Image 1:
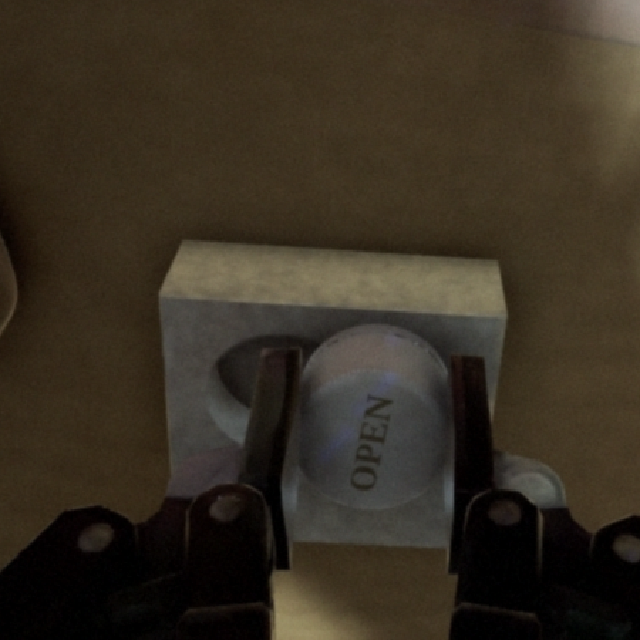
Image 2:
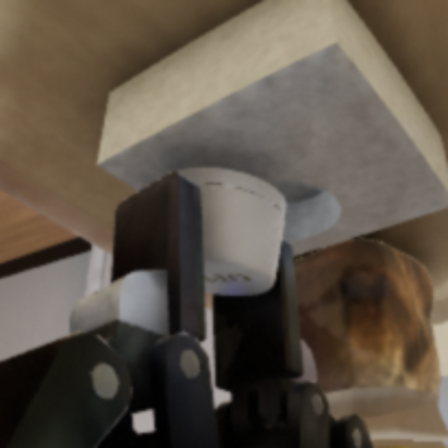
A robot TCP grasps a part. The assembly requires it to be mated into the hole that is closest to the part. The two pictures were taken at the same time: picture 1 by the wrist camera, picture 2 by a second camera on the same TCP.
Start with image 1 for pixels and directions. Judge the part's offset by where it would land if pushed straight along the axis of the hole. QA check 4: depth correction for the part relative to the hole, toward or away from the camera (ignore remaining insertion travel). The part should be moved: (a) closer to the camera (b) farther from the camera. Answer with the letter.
b

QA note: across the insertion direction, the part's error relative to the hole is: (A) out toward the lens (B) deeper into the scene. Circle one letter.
A

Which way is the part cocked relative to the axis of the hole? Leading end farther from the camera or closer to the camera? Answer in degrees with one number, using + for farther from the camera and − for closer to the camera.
10

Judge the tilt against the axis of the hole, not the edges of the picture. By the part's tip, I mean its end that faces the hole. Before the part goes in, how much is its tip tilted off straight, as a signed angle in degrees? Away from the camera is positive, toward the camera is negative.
+10°

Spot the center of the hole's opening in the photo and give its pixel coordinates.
[281, 397]

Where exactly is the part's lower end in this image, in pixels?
[375, 392]

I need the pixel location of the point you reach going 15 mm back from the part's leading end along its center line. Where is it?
[372, 427]

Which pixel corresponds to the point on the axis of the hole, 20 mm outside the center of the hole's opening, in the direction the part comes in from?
[269, 458]

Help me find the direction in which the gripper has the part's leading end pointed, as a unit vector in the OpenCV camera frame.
[-0.02, -0.35, 0.94]

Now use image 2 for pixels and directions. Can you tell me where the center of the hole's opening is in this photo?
[281, 214]

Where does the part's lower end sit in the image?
[223, 197]

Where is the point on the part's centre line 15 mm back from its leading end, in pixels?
[214, 254]

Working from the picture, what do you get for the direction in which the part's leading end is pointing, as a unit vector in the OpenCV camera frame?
[0.17, -0.91, 0.37]

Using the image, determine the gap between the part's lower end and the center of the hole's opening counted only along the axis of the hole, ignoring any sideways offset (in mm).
2.9

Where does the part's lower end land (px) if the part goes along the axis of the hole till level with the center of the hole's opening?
[223, 187]

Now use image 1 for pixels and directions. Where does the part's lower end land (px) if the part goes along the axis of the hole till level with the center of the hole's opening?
[375, 384]
